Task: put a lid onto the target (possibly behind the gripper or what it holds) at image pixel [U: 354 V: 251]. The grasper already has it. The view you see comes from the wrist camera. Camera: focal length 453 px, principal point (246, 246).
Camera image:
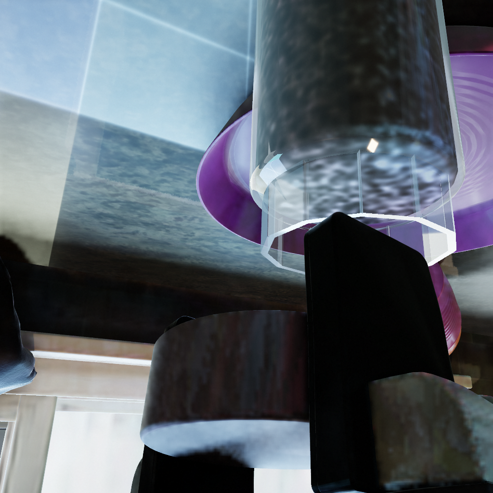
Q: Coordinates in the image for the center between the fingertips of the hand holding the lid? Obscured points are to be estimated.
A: (275, 286)
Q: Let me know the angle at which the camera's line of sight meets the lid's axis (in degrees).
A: 70.4°
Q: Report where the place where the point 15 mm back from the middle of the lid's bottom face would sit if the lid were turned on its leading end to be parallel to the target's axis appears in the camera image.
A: (270, 451)
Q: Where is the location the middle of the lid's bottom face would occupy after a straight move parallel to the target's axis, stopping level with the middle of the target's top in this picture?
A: (274, 250)
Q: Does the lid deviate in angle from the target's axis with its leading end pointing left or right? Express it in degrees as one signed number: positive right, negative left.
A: -1.8
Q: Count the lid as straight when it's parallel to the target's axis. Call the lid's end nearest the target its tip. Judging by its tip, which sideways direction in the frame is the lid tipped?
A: Left
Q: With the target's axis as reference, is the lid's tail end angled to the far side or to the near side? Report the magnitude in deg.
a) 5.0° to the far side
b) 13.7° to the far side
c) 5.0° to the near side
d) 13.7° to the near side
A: d
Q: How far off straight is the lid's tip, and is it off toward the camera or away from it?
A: 13.7°, away from the camera
